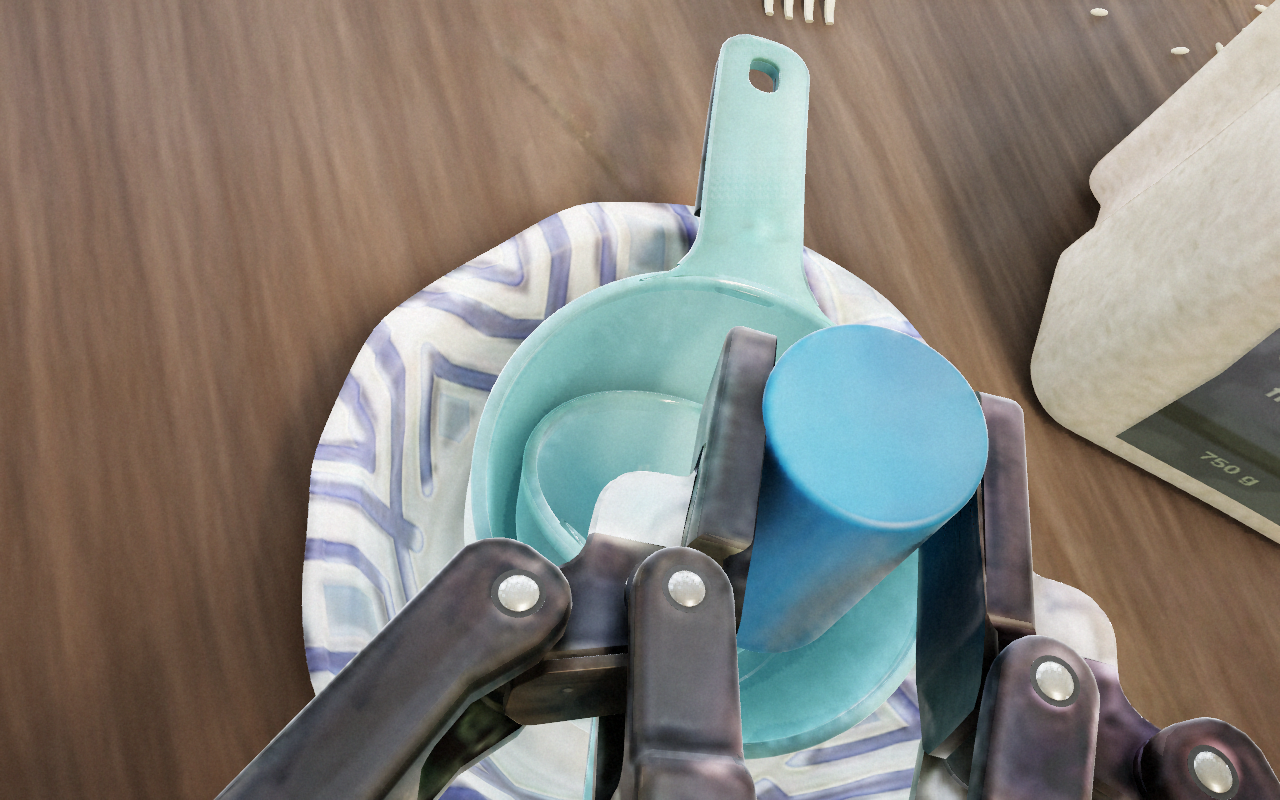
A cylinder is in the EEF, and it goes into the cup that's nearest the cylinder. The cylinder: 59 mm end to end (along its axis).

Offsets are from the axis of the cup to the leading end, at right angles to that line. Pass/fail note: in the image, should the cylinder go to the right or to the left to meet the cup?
To the left

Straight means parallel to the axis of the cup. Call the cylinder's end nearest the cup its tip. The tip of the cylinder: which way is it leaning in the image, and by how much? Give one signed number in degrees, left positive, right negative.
-5°

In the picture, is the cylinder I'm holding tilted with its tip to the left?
No

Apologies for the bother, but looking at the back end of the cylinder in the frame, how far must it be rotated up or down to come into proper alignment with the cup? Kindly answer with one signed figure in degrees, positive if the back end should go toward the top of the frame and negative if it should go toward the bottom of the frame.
-5°

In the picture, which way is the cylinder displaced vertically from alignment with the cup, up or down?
Down

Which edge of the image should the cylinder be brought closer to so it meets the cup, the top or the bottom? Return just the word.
top

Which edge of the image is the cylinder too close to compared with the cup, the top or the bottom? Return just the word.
bottom
